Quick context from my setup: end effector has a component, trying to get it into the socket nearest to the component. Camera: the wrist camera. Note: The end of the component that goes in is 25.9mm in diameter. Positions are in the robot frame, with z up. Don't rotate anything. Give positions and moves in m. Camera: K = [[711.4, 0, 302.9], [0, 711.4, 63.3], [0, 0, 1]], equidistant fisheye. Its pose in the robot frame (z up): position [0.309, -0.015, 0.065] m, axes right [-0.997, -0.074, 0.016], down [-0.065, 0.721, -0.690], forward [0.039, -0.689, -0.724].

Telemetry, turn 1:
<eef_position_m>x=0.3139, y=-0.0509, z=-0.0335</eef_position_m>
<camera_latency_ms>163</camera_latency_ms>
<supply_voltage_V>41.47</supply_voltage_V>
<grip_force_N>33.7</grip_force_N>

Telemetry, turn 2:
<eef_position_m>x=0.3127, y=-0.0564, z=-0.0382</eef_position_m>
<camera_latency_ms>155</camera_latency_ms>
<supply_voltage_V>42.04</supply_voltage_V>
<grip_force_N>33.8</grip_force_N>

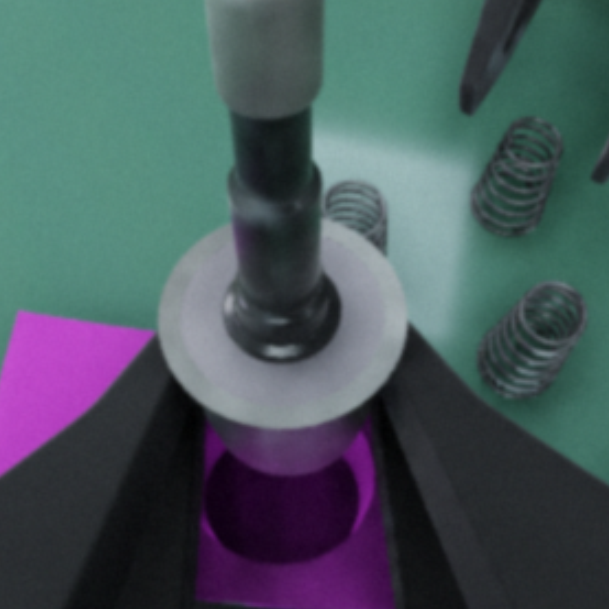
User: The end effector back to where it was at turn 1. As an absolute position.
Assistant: x=0.3139, y=-0.0509, z=-0.0335
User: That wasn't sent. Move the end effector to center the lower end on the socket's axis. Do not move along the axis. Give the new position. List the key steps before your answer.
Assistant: Now at x=0.3127, y=-0.0564, z=-0.0382
Move by x=0.0004, y=0.0113, z=0.0000
x: 0.3127 + 0.0004 = 0.3131
y: -0.0564 + 0.0113 = -0.0451
z: -0.0382 + 0.0000 = -0.0382
Answer: x=0.3131, y=-0.0451, z=-0.0382
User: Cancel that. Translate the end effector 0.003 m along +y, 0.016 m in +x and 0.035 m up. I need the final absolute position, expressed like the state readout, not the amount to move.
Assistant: x=0.3287, y=-0.0534, z=-0.0032
